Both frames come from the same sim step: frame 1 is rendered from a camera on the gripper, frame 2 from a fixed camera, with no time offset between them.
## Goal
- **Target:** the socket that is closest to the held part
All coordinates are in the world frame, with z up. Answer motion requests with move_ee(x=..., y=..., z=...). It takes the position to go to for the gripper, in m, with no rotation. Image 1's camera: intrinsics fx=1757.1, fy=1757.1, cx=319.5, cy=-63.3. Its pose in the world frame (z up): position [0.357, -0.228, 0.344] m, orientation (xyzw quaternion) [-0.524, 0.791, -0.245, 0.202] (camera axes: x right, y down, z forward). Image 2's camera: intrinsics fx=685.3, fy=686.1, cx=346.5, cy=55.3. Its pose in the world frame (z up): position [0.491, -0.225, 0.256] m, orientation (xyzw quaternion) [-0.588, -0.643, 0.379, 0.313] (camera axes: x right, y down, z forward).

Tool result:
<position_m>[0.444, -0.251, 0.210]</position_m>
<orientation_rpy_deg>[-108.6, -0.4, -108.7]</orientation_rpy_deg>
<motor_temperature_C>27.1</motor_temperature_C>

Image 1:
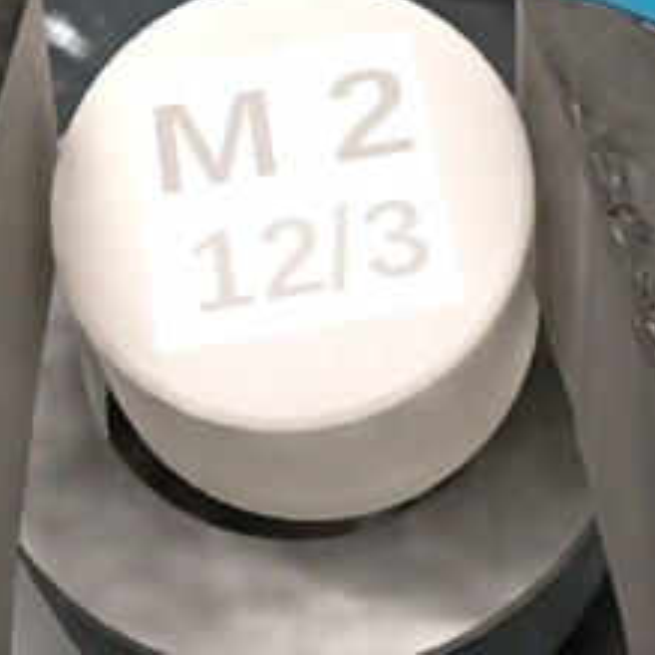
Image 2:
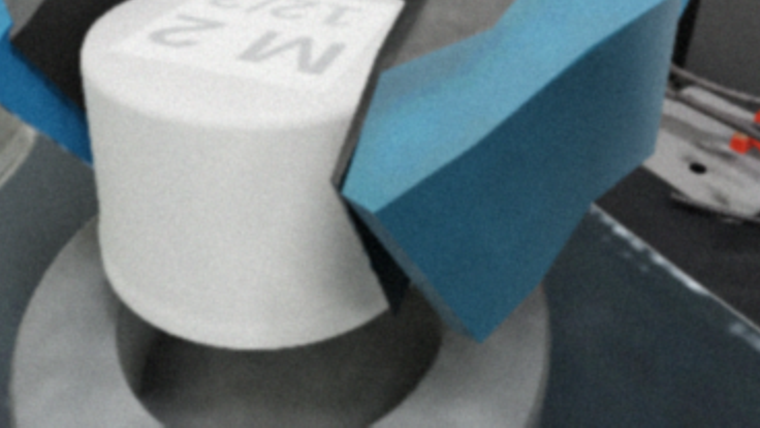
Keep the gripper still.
move_ee(x=0.444, y=-0.251, z=0.210)

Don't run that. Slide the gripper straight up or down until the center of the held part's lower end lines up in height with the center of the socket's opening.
move_ee(x=0.444, y=-0.251, z=0.200)
